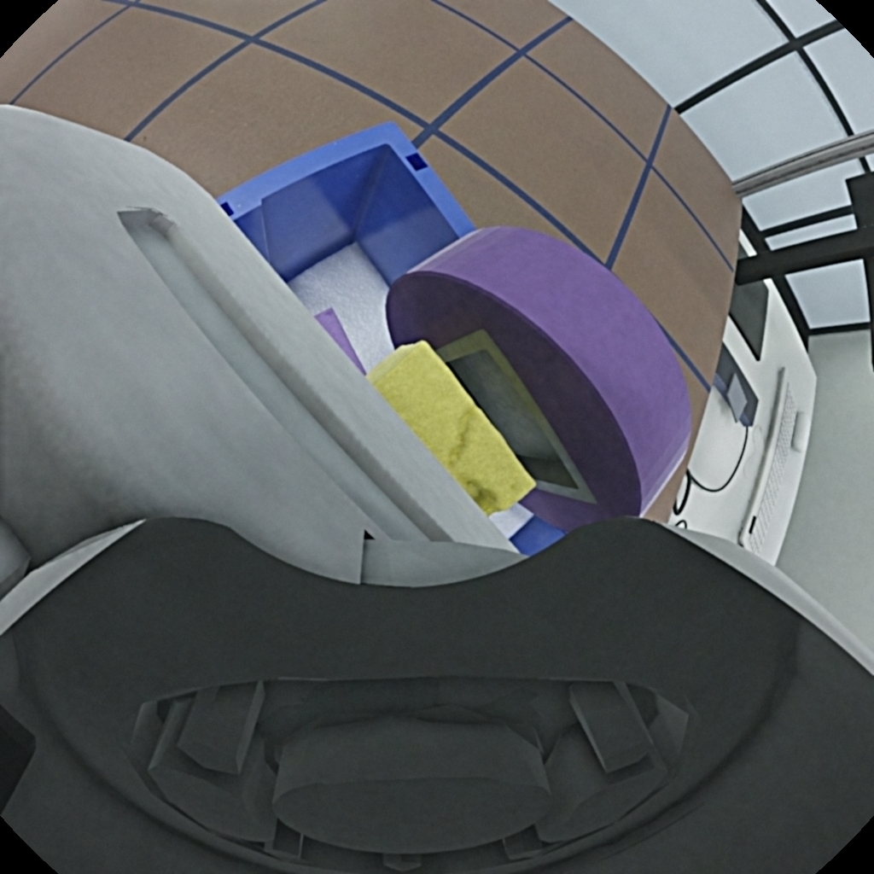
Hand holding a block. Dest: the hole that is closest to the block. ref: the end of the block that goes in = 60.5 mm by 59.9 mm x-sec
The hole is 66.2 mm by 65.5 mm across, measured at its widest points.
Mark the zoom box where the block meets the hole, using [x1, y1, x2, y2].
[250, 130, 680, 560]
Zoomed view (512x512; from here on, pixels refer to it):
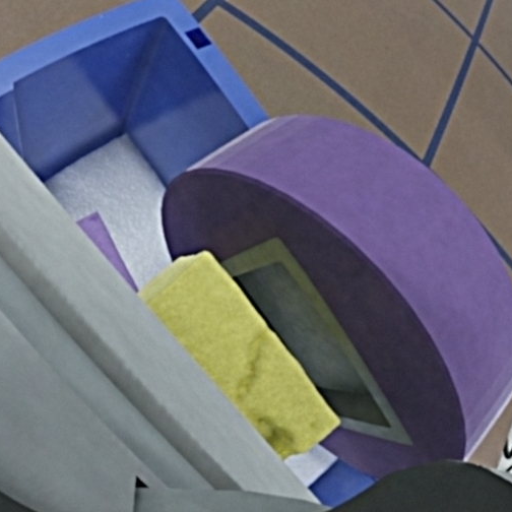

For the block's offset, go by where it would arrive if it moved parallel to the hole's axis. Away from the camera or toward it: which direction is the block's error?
Toward the camera.

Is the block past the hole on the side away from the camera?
No

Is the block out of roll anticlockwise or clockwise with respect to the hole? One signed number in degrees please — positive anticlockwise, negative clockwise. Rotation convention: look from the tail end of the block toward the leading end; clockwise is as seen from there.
-2

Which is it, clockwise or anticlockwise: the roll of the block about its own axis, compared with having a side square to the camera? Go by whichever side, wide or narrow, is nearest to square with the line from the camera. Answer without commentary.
clockwise

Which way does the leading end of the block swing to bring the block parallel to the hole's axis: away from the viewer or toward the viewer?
away

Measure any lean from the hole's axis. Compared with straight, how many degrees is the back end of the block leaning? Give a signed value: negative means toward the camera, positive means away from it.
+12°
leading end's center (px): (252, 326)
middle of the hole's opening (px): (291, 349)
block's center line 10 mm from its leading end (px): (228, 347)
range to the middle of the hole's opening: 17.0 cm
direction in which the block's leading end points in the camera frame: [0.76, -0.65, 0.03]
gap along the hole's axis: 11.7 mm
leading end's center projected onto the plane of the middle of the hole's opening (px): (278, 304)
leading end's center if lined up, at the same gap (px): (268, 370)
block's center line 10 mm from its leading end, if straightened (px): (229, 346)
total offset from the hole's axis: 23.4 mm
